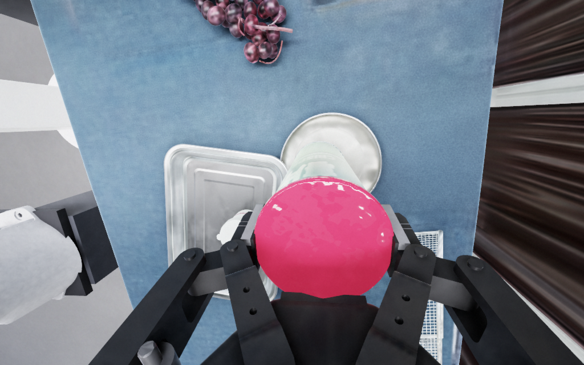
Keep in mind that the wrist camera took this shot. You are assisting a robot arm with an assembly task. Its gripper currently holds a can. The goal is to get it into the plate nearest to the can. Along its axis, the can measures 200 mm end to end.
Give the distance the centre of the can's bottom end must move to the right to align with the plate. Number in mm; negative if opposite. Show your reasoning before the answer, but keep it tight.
Leading end at [319, 167], plate at [329, 165]
Gap along the axis ≈ 9.4 mm
Pushed straight in, it lands at [319, 165]
Its miss has a component of 10.7 px to the left
Scale that way ≈ 0.74 px/mm
Offset = 10.7 / 0.74 = 14.5 mm
Answer: 14.5
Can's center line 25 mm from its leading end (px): [319, 171]
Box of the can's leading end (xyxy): [293, 141, 345, 191]
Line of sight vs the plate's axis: 11°
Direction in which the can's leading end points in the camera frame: [0.11, -0.26, 0.96]
